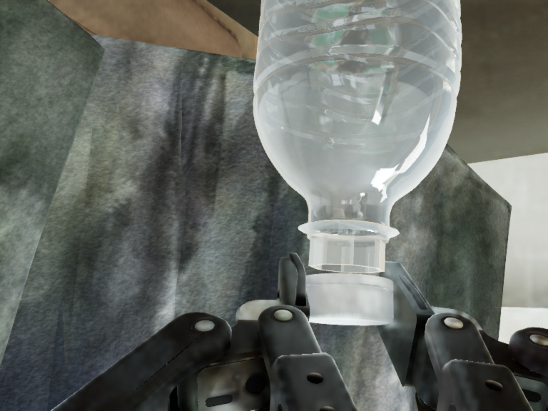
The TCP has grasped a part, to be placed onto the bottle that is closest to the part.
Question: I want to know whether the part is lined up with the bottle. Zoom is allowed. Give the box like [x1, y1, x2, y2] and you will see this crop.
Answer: [260, 220, 430, 390]
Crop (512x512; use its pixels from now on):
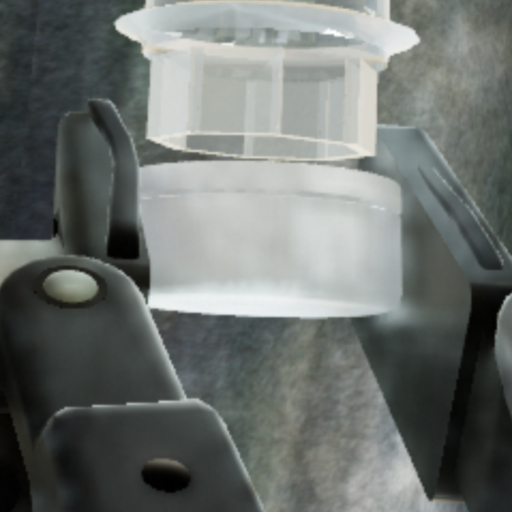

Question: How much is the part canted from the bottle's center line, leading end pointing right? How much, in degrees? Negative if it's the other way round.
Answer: -2

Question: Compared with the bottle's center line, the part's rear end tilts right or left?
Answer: right

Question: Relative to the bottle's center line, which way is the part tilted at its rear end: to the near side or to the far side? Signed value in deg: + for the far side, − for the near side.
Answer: -3

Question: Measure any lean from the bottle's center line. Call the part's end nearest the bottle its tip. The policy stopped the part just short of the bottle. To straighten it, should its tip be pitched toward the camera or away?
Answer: Its tip should be pitched toward the camera.

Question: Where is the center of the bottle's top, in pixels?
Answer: [261, 147]

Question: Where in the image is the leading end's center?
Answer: [255, 183]

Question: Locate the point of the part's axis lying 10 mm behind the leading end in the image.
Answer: [254, 284]

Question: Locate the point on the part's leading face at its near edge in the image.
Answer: [256, 160]

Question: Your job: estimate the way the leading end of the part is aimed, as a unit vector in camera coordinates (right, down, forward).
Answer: [0.05, -0.96, 0.29]

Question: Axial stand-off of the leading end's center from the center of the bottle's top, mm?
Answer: 3.9 mm

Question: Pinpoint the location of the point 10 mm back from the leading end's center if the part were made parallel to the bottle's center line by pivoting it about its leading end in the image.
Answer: [251, 284]

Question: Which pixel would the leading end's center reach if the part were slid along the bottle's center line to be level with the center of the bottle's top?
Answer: [257, 145]
